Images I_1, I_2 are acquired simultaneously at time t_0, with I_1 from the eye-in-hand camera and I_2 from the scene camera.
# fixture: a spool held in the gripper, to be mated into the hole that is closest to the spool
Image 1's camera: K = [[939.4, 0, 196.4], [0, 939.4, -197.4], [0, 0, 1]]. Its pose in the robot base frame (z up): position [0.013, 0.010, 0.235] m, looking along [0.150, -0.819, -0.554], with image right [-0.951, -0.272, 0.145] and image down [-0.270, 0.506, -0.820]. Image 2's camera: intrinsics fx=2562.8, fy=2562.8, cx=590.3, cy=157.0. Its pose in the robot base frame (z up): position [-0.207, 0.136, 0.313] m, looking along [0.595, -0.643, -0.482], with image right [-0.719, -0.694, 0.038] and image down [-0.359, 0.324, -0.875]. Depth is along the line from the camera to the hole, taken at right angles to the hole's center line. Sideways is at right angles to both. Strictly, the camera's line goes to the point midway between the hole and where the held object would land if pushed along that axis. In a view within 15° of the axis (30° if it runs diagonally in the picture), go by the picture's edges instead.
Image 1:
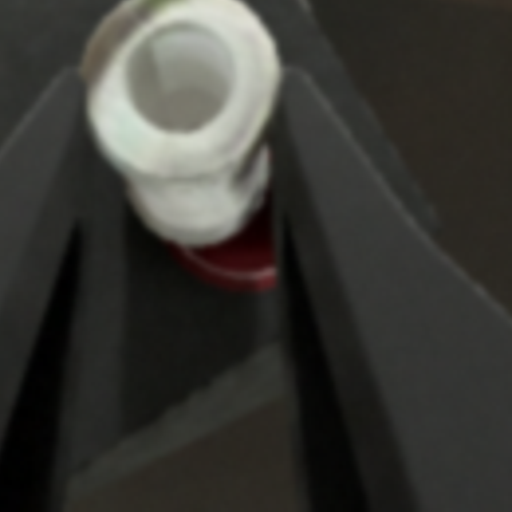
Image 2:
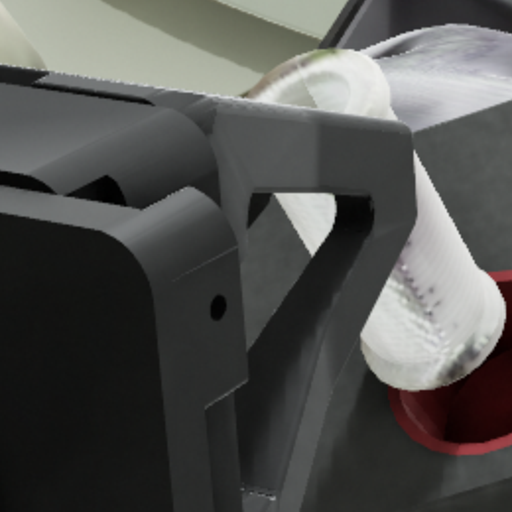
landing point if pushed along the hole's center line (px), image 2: (446, 345)
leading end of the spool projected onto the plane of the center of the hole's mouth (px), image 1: (196, 168)
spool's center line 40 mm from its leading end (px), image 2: (330, 152)
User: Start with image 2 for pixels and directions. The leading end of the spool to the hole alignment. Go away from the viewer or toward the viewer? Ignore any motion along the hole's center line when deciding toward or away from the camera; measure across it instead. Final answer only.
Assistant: toward
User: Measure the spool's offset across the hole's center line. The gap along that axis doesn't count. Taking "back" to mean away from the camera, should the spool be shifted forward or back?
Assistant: forward
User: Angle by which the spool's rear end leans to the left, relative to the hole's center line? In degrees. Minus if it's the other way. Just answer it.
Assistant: -4
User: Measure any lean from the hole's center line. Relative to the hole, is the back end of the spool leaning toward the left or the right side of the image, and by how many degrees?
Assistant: Toward the right side, 4 degrees
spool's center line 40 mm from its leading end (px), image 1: (180, 102)
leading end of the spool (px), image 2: (437, 334)
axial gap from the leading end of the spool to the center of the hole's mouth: 3.2 mm
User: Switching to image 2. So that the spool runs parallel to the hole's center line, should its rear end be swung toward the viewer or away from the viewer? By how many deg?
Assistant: toward, 5°
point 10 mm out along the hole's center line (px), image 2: (459, 324)
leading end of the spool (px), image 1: (196, 167)
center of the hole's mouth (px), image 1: (244, 177)
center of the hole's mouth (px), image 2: (485, 360)
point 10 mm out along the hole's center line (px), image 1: (246, 173)
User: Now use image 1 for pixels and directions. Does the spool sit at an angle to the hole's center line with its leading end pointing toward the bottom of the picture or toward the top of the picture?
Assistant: down
